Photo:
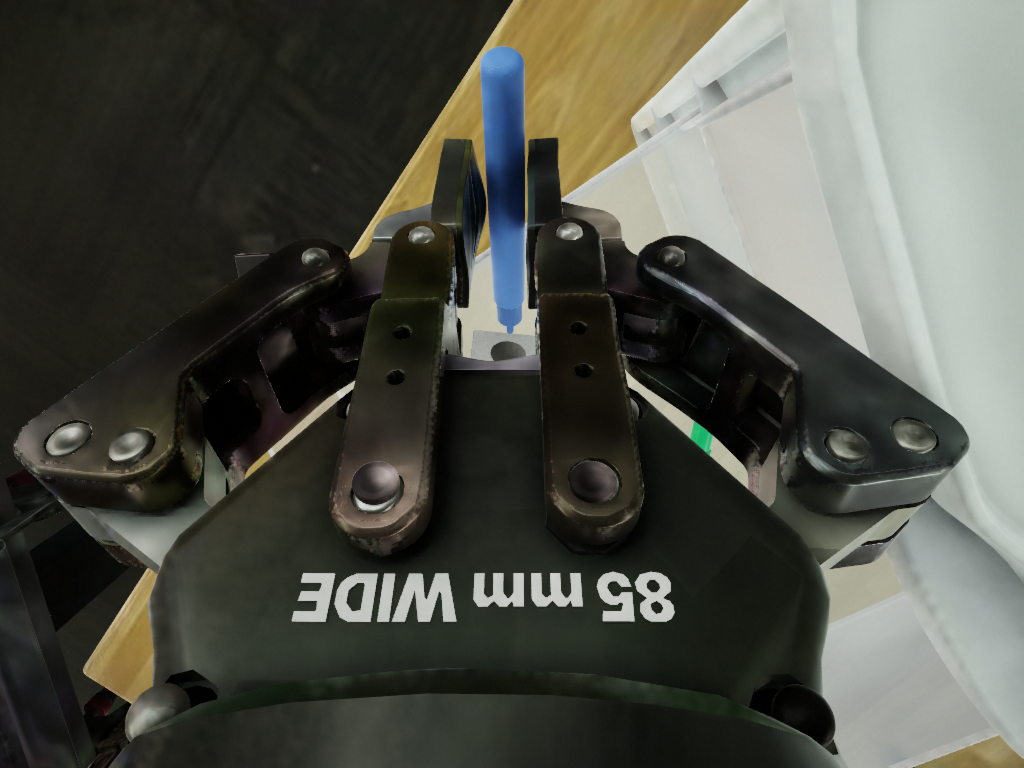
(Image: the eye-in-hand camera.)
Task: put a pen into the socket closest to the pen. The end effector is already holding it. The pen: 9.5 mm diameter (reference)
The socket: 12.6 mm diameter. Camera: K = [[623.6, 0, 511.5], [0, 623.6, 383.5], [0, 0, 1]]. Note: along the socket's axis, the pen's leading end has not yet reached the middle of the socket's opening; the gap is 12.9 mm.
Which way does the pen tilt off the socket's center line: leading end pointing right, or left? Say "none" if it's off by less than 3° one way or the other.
right
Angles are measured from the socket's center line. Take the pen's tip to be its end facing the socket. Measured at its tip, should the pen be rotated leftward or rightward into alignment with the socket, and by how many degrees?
Leftward, 5°
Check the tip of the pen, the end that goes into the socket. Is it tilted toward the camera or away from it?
Away from it
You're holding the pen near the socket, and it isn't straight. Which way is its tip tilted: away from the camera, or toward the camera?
away
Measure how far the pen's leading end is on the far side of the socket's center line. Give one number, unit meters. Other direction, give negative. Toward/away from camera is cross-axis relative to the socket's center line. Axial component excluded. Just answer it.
-0.003
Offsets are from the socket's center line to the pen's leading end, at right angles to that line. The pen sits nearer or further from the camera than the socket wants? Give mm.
Nearer, 3 mm.
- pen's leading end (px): [510, 332]
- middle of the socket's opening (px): [508, 353]
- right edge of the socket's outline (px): [526, 356]
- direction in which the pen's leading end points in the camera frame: [0.01, 0.47, 0.88]
